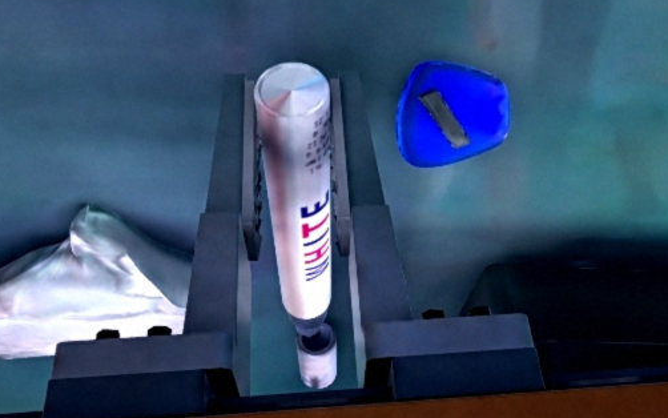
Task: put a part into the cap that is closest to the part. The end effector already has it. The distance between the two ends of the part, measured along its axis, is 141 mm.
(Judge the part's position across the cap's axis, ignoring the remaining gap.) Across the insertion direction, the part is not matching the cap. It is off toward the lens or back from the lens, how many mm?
Toward the lens, 2.5 mm.

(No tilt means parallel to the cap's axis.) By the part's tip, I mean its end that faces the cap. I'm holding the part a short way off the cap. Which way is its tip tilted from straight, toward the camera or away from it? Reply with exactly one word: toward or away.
away

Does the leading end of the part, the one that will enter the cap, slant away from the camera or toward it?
away
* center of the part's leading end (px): (309, 335)
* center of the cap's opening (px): (316, 338)
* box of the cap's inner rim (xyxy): [301, 325, 330, 351]
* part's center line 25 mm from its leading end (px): (307, 308)
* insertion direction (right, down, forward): [-0.02, 0.68, 0.73]
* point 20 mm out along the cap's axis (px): (314, 309)
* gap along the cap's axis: 6.8 mm
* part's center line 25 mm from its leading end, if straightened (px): (306, 298)
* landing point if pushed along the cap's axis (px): (310, 344)
